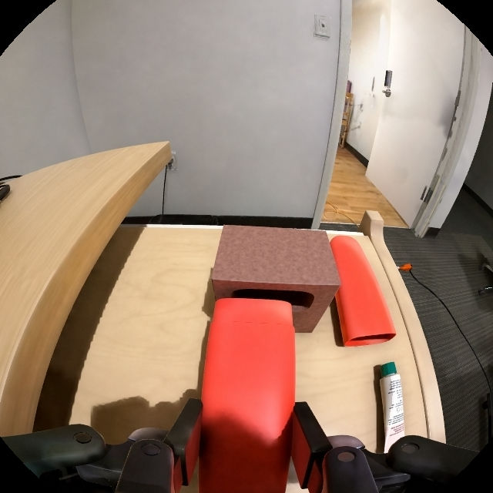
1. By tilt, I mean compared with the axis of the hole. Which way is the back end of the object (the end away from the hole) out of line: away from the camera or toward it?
Away from the camera

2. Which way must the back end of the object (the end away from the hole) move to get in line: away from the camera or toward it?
Toward it

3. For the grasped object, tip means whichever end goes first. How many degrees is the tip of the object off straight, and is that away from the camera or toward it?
2.1°, toward the camera

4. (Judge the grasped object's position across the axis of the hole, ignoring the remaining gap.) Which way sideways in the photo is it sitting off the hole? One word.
left

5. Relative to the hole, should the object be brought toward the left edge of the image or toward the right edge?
It should be brought toward the right edge.

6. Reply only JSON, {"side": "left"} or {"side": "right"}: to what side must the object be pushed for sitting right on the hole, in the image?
{"side": "right"}
